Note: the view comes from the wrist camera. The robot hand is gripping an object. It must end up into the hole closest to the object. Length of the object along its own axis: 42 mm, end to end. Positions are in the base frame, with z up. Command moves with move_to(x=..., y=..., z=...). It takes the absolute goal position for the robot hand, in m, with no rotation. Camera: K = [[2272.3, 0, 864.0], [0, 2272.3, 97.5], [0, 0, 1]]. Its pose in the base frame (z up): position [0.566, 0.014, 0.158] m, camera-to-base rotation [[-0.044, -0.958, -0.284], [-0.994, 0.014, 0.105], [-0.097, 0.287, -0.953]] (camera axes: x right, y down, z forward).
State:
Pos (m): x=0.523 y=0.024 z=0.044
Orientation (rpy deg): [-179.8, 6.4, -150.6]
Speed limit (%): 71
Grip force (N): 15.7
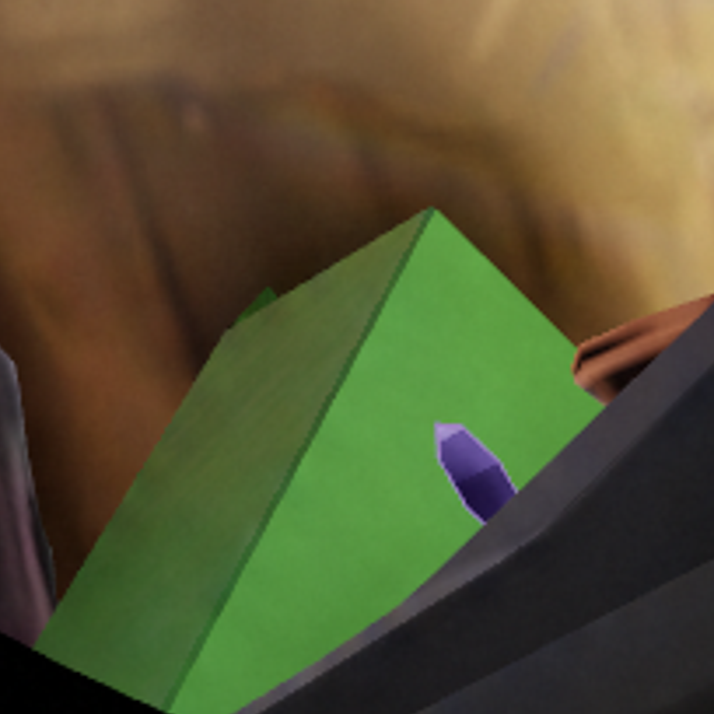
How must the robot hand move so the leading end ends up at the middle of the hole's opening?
move_to(x=0.512, y=0.034, z=0.033)
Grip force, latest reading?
15.7 N
